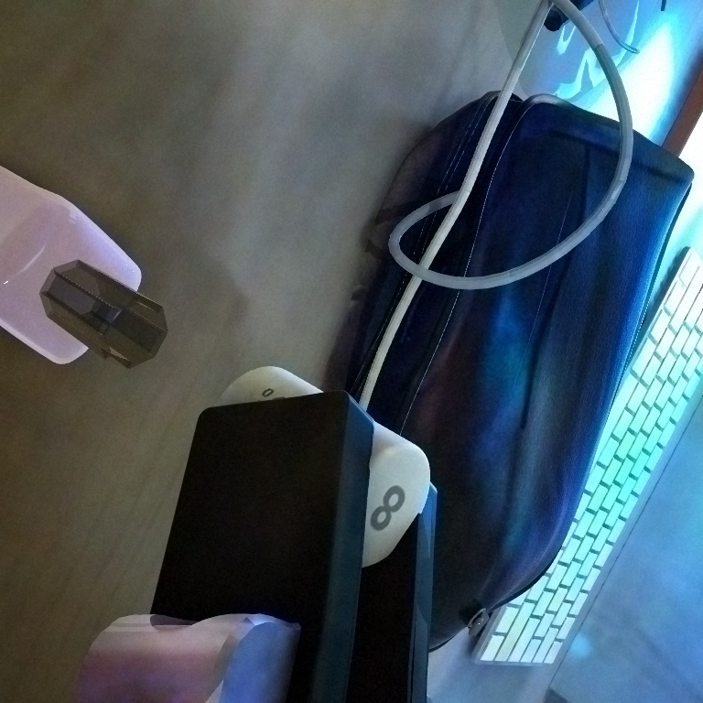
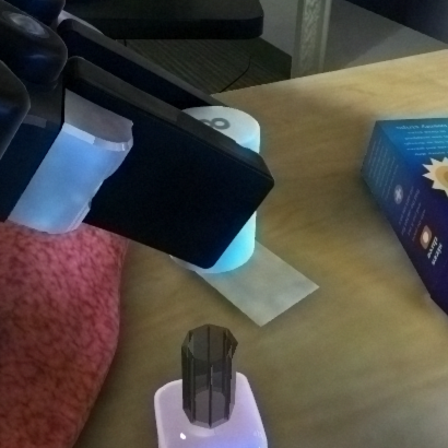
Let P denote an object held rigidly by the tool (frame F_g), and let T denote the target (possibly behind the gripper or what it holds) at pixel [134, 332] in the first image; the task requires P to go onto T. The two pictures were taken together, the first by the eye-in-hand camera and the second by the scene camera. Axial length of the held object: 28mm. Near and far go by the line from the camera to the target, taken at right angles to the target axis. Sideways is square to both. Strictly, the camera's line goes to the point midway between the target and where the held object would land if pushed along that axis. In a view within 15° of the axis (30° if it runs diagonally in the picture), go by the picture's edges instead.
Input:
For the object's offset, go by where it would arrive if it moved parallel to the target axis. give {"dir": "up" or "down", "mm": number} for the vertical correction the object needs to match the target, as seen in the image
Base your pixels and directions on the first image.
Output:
{"dir": "up", "mm": 0.8}
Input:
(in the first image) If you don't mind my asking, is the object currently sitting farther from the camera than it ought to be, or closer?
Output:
farther
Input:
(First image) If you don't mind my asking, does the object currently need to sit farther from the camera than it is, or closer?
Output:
closer
